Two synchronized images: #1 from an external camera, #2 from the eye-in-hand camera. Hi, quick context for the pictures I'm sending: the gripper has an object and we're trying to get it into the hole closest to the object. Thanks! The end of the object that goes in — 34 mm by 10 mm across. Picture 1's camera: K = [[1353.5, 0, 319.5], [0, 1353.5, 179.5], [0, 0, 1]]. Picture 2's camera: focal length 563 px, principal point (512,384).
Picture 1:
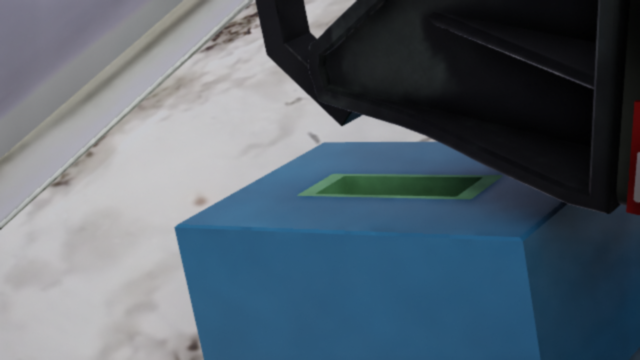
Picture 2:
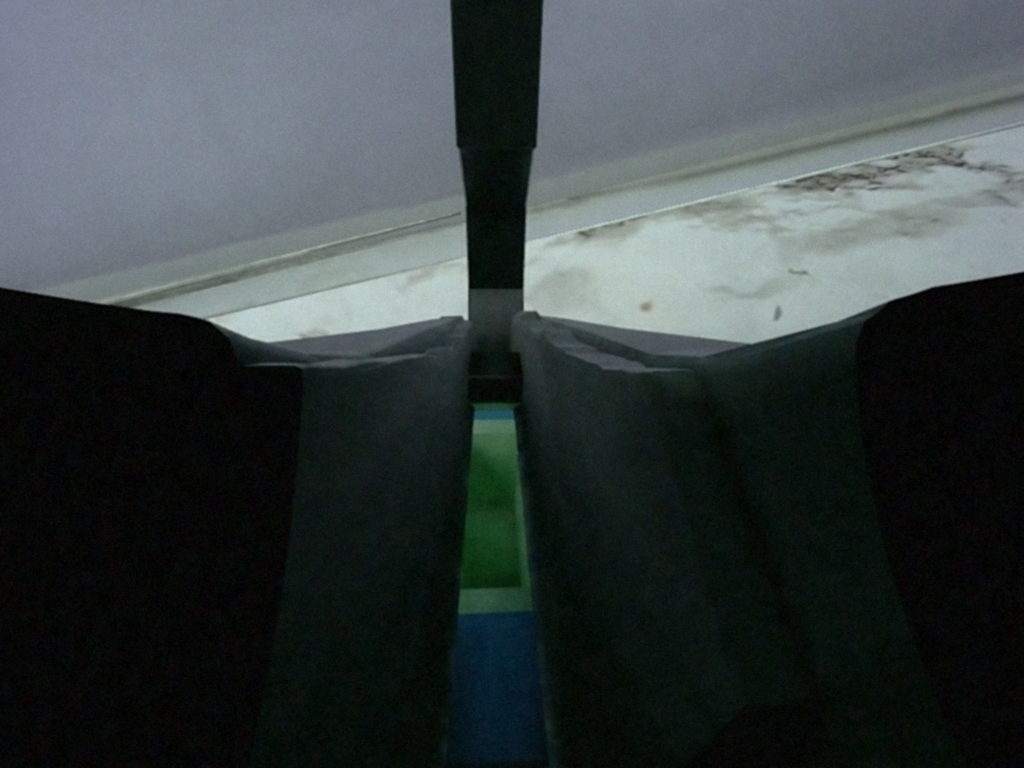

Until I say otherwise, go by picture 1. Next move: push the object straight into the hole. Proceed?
Not yet. Roll the object 2.3° counterclockwise, as seen from its tail end. Shift the object 6.9 mm right and 5.5 mm to the near side. Then guide it straight in.
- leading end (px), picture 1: (353,119)
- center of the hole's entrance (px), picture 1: (397,185)
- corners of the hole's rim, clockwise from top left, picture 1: (314,193), (344,175), (483,177), (456,196)
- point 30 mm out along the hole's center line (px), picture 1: (374,54)
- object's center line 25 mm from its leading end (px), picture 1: (332,9)
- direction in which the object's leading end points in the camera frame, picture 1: [0.19, 0.94, 0.29]
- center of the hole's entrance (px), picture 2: (493,500)
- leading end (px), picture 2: (495,410)
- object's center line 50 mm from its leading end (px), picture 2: (496,123)
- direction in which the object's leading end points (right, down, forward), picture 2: [-0.02, 0.77, 0.64]
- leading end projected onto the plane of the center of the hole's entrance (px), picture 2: (494,465)
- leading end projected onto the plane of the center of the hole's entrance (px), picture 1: (365,184)
